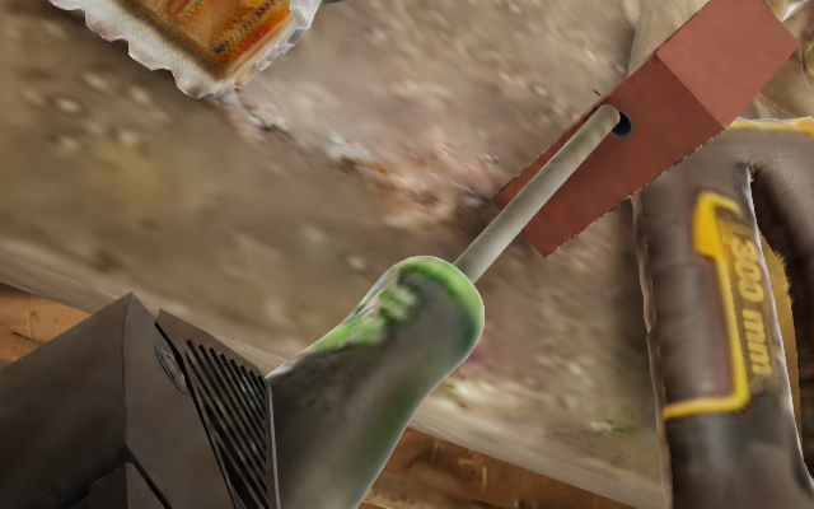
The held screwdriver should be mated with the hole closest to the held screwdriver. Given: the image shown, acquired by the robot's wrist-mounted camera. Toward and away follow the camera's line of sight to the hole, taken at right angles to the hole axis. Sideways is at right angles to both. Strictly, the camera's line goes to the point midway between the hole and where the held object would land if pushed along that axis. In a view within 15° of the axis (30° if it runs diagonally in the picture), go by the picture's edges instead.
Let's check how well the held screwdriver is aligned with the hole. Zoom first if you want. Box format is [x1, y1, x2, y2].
[540, 60, 670, 190]
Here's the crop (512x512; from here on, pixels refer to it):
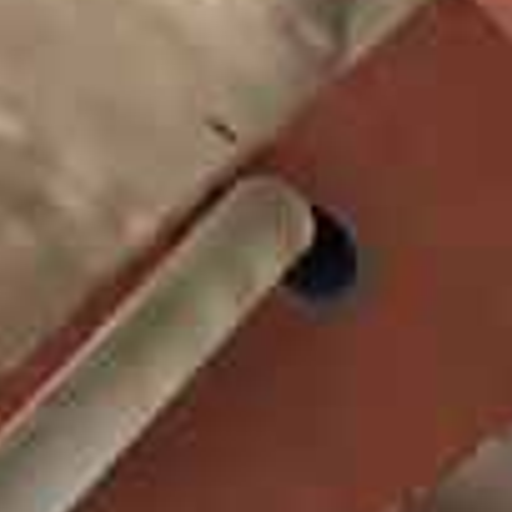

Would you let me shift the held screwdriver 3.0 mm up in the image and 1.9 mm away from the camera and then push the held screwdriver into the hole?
No. That move goes the wrong way. Move the held screwdriver 3.0 mm down in the image and 1.9 mm away from the camera. Then push it straight in.
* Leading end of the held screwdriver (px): (276, 211)
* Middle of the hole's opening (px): (307, 251)
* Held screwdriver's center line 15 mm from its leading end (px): (153, 335)
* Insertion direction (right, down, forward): [0.61, -0.56, 0.56]
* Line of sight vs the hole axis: 41°
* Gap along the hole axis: 1.7 mm
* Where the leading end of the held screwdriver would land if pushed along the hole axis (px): (290, 198)
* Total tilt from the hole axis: 1°
